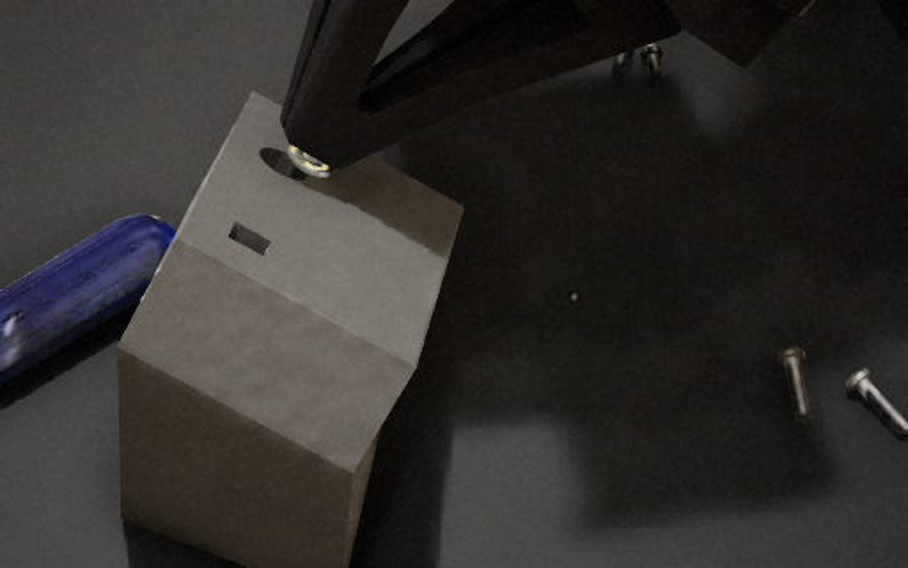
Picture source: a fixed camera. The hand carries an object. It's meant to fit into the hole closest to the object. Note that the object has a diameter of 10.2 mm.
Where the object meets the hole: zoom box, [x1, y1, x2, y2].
[200, 90, 380, 270]
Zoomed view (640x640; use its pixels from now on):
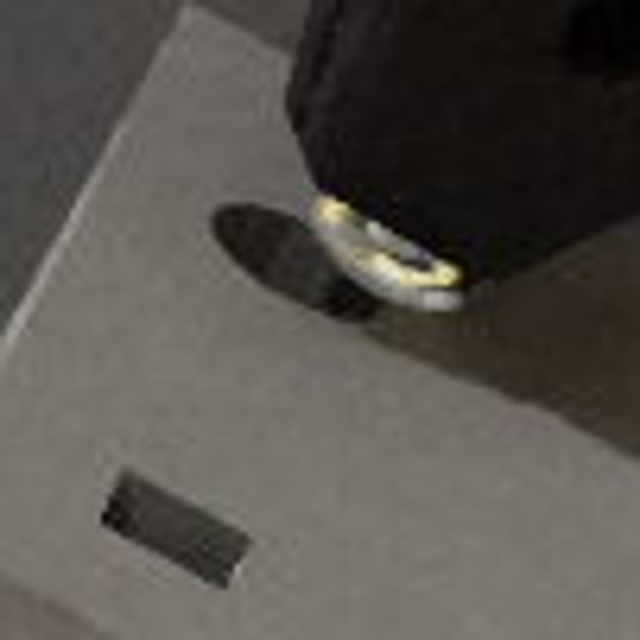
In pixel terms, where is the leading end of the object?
(381, 271)
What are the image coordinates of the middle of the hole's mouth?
(299, 262)
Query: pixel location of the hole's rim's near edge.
(280, 296)
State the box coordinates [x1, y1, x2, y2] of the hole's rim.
[210, 204, 387, 321]
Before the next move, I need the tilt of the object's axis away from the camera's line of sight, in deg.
68 degrees
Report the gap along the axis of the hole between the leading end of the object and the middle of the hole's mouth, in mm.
2.4 mm
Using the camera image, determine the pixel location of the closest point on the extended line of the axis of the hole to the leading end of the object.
(318, 227)
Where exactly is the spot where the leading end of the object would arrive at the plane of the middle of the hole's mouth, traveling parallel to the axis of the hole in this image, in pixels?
(361, 305)
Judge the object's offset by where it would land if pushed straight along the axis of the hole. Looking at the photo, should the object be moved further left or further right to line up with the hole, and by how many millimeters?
Further left, 4.2 mm
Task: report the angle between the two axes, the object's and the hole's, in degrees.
0 degrees
